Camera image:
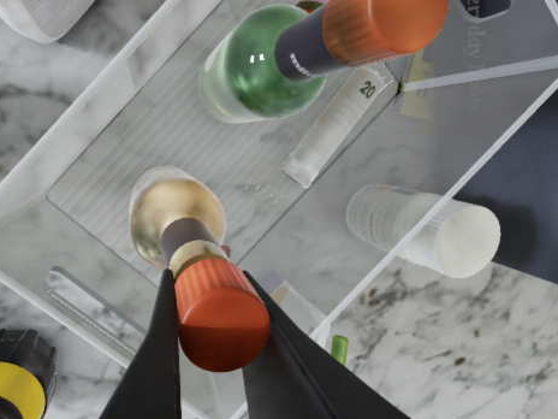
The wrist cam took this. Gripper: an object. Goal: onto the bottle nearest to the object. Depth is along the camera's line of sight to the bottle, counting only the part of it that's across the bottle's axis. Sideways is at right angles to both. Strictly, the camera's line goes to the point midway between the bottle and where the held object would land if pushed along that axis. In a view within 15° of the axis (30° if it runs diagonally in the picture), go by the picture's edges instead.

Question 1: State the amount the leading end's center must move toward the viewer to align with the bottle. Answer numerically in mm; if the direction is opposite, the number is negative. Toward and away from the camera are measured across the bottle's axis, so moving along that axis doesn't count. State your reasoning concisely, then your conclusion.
Leading end at (211, 295), bottle at (206, 284)
Gap along the axis ≈ 3.7 mm
Pushed straight on, it lands at (208, 290)
Its miss has a component of 6.5 px away from the viewer
Scale that way ≈ 2.95 px/mm
Offset = 6.5 / 2.95 = 2.2 mm
Answer: 2.2

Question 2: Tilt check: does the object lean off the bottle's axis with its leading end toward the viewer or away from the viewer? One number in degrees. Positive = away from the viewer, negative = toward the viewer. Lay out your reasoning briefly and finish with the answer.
Leading end at (211, 295)
20 mm back along its center line: (225, 328)
If it were straight, that would be at (226, 328)
The difference has a component of 0.6 px toward the viewer
At about 3.52 px/mm, that's 0.6 / 3.52 = 0.2 mm
Its rear end leans asin(0.2 / 20) = 1° that way, so its leading end points away from the viewer
Answer: 1

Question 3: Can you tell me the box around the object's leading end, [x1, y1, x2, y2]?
[171, 258, 248, 331]

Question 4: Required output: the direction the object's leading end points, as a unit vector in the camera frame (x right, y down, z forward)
[-0.18, -0.22, 0.96]
